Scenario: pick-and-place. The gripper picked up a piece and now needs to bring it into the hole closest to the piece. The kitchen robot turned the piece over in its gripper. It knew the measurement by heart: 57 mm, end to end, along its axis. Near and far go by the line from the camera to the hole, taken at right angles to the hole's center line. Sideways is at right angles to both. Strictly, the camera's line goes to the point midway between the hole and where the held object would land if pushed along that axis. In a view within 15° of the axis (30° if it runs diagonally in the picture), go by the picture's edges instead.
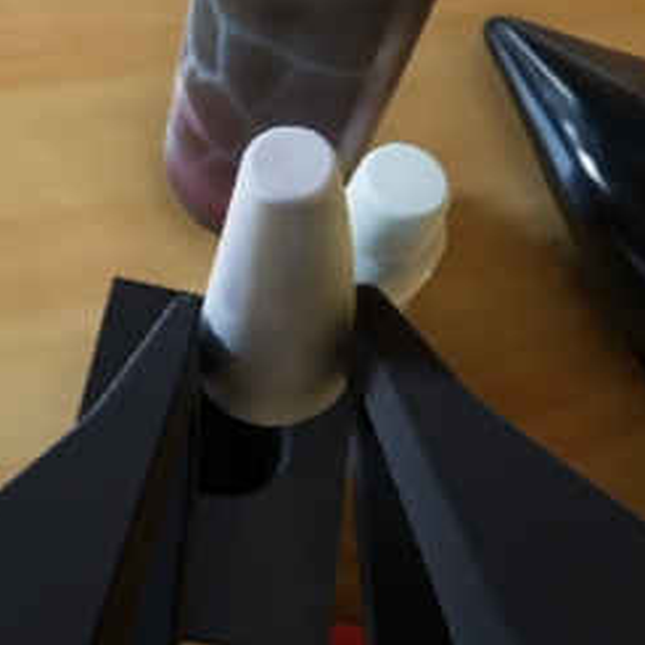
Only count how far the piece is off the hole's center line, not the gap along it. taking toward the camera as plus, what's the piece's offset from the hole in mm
-6.0 mm

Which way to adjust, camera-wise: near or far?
Near.

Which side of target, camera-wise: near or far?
Far.

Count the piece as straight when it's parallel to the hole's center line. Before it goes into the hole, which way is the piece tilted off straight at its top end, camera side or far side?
Camera side

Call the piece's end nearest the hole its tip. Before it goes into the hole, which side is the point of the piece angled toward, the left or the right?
It's angled toward the right.

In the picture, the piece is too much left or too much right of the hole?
Too much right
